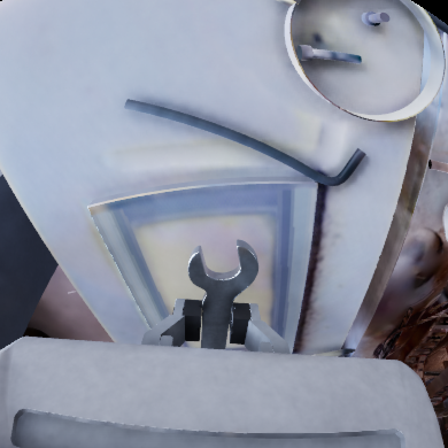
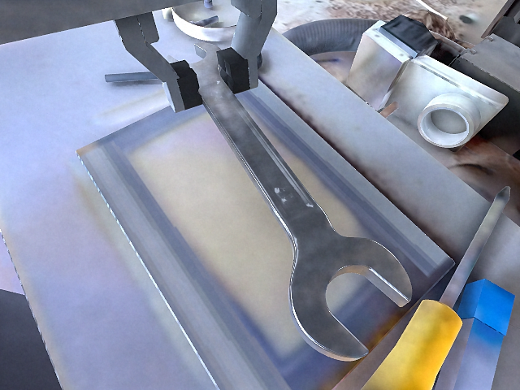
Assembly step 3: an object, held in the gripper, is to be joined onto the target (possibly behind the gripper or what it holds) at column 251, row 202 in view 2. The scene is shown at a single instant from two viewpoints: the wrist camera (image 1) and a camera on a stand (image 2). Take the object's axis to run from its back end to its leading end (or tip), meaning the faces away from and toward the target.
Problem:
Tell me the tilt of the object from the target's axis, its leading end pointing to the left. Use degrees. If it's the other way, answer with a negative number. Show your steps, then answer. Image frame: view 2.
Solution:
Leading end at (247, 150)
10 mm back along its center line: (246, 133)
If it were straight, that would be at (247, 136)
The difference has a component of 1.2 px to the left
At about 2.35 px/mm, that's 1.2 / 2.35 = 0.5 mm
Its back end leans asin(0.5 / 10) = 3° that way, so its leading end points to the right
Answer: -3
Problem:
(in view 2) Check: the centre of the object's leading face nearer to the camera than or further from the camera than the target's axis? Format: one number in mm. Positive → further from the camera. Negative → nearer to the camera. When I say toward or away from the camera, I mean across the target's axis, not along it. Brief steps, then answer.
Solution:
View 2: leading end at (247, 150), target at (251, 202)
View 1: leading end at (210, 354), target at (216, 299)
Let g be the gap along the axis, d the offset away from view 2's camera, and s the offset to the right in view 2
s ≈ -2.0 mm
In view 2 it looks 23.4 mm out along the axis: 0.45 g + 0.89 d + 0.01 s = 23.4
In view 1 it looks 37.8 mm out along the axis: 0.76 g - 0.58 d + 0.3 s = 37.8
Solving: g = 50.9 mm, d = 0.6 mm
Answer: 0.6
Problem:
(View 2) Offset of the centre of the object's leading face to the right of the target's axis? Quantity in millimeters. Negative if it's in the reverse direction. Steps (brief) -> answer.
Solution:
Leading end at (247, 150), target at (251, 202)
Gap along the axis ≈ 51.2 mm
Pushed straight on, it lands at (247, 201)
Its miss has a component of 3.3 px to the left
Scale that way ≈ 1.65 px/mm
Offset = 3.3 / 1.65 = 2.0 mm
Answer: -2.0
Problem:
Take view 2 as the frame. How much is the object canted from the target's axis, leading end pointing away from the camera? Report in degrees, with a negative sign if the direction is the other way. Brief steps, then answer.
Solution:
If it were straight, the object would be seen about 37° from end-on
It's seen about 45° from end-on
Its back end leans 45 - 37 = 8° further from the camera, so its leading end points nearer to the camera
Answer: -8
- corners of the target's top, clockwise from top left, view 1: (85, 206), (319, 180), (291, 358), (167, 360)
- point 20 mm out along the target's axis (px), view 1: (215, 319)
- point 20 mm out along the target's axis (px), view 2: (251, 185)
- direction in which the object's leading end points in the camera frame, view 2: [0.02, 0.58, 0.81]
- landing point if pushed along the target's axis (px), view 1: (214, 298)
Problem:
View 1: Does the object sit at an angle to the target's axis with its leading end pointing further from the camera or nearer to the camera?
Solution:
further
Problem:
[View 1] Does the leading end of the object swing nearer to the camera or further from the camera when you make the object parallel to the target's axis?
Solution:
nearer
